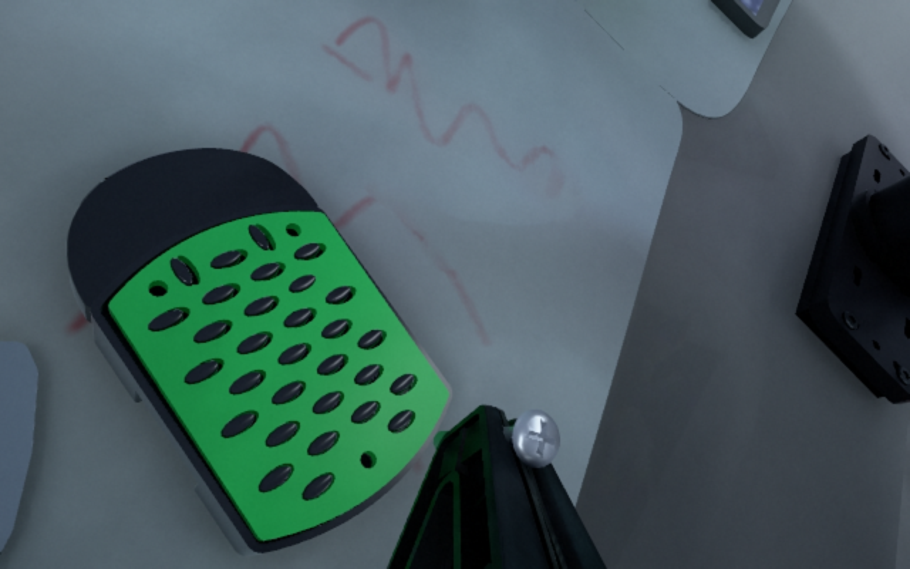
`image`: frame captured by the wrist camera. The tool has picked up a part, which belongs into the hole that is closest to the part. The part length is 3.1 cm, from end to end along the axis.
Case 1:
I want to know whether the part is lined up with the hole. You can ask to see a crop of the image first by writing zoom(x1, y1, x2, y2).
zoom(270, 230, 570, 530)
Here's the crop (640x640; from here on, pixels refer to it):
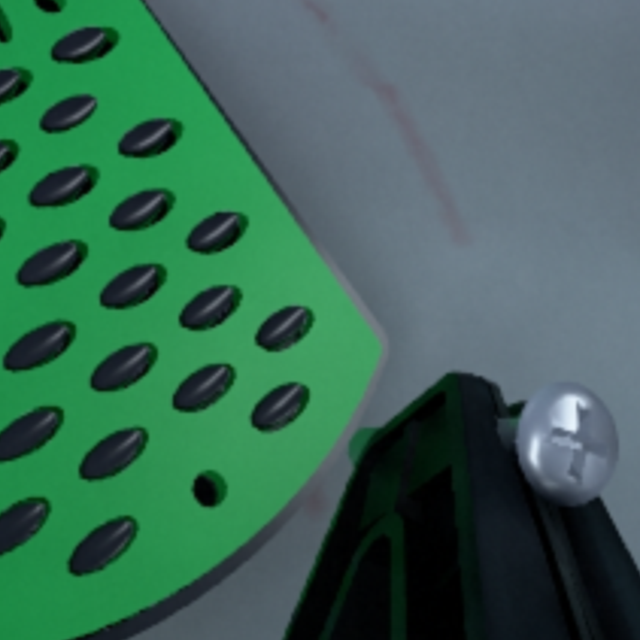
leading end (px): (367, 450)
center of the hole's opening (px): (209, 488)
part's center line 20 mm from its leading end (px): (491, 445)
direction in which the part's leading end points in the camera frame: [-0.46, 0.24, 0.85]
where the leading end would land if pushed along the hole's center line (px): (190, 528)
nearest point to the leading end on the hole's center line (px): (389, 399)
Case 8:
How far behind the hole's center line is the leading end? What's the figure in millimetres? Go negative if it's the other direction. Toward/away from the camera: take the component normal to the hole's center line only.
-4
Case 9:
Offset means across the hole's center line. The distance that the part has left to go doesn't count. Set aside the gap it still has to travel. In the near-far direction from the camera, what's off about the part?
It's too near the camera.
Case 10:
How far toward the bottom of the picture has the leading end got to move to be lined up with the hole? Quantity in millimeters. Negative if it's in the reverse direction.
-3
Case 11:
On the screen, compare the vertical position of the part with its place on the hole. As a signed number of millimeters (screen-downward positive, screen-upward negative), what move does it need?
-3 mm
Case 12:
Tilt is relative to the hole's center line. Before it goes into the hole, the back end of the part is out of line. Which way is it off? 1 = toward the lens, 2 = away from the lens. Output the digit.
1
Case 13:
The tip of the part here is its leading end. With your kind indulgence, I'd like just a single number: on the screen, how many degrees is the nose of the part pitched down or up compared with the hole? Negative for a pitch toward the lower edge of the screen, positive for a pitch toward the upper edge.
+9°
